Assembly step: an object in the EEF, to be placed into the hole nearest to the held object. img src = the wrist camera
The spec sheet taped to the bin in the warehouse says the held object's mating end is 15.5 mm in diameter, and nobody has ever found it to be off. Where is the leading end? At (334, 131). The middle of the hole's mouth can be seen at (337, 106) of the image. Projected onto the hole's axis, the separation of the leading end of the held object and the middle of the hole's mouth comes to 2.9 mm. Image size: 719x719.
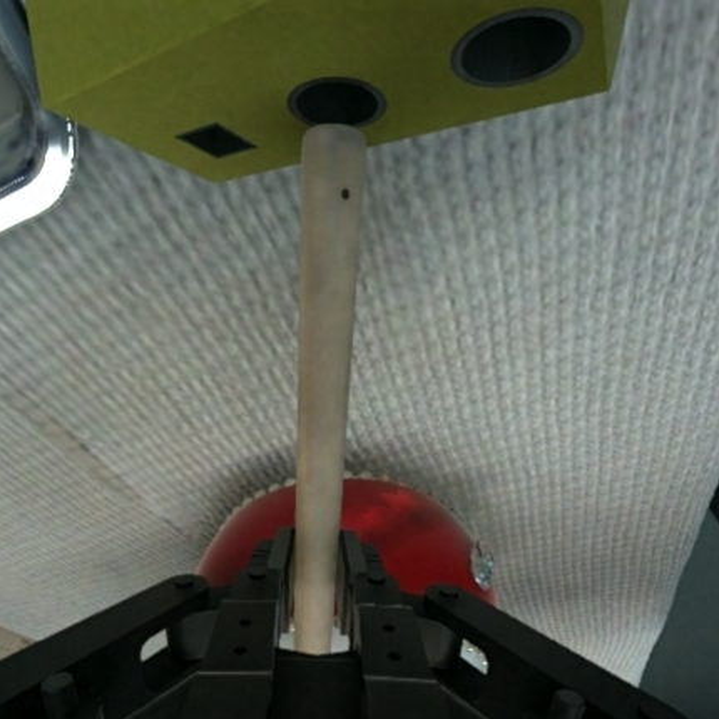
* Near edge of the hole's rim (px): (337, 81)
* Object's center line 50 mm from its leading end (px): (325, 357)
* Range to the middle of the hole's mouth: 13.8 cm

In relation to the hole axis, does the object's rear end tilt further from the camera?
Yes

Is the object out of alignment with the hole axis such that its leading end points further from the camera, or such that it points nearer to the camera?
Nearer

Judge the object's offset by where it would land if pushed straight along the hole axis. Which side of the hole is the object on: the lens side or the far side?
the far side

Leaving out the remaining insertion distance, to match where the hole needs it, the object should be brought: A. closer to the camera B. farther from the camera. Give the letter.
A

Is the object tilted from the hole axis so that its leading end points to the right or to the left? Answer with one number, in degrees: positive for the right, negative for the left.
+1
